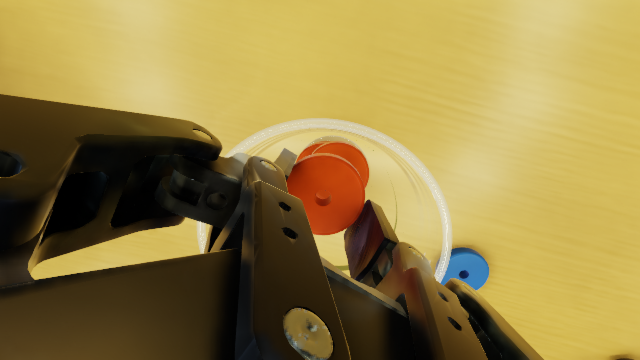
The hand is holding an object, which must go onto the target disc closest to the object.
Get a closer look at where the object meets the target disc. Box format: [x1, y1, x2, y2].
[240, 110, 380, 250]
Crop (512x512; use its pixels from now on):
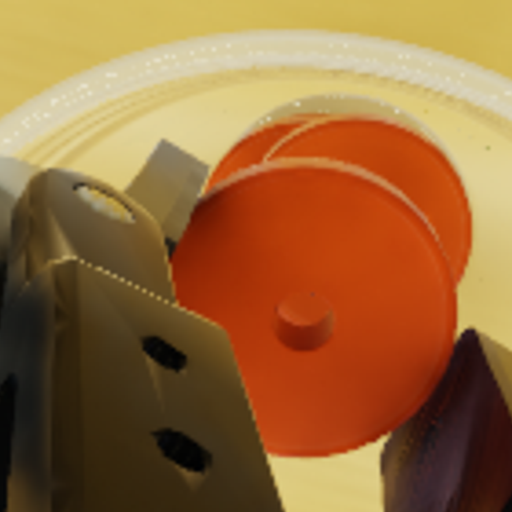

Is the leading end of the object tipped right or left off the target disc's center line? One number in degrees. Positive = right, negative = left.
-4

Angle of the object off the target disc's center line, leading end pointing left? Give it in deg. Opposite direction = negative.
+4
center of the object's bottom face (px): (303, 298)
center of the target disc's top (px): (355, 237)
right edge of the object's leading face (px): (446, 315)
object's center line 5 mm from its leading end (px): (303, 311)
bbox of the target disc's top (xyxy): [240, 123, 471, 343]
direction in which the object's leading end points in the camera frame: [0.00, -0.28, 0.96]
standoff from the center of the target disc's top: 34.7 mm
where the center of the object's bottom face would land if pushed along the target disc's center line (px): (318, 224)
